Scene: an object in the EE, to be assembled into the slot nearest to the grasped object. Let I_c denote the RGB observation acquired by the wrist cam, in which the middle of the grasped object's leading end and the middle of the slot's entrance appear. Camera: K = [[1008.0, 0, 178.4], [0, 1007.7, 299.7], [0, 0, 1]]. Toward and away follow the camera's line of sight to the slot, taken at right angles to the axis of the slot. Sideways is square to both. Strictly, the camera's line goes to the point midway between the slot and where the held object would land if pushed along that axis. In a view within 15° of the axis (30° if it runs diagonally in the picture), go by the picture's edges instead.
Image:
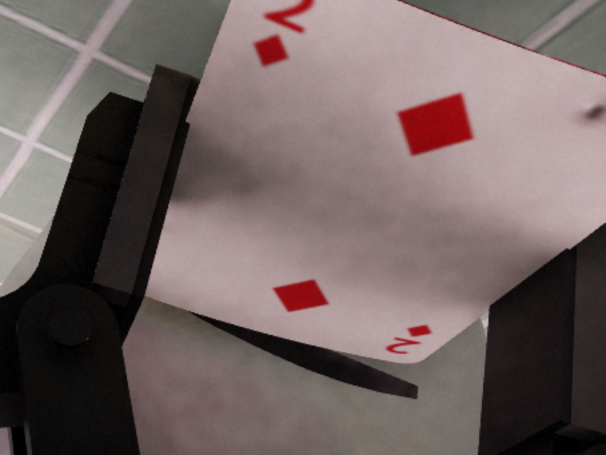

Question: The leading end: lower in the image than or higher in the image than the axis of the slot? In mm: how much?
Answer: 4.6 mm higher
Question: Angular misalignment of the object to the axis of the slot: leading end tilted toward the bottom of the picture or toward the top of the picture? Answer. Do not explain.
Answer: Down
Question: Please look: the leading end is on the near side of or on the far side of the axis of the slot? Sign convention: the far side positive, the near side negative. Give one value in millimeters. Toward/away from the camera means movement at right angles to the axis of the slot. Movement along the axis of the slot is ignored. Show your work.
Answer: Leading end at [270, 330], slot at [289, 347]
Gap along the axis ≈ 8.8 mm
Pushed straight in, it lands at [248, 345]
Its miss has a component of 34.1 px to the near side
Scale that way ≈ 4.24 px/mm
Offset = 34.1 / 4.24 = 8.0 mm
Answer: -8.0
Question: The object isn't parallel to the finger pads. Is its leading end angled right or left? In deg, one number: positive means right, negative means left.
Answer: 1
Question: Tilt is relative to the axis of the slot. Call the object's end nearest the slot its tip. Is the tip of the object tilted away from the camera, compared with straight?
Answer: Yes
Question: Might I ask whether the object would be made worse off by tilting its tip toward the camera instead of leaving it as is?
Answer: No
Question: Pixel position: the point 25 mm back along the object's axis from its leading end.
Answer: [315, 273]
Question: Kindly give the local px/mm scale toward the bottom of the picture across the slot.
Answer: 5.2
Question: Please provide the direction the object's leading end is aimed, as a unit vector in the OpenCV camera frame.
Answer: [-0.20, 0.39, 0.90]
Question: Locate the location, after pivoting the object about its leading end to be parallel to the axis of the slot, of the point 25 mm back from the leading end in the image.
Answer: [347, 282]
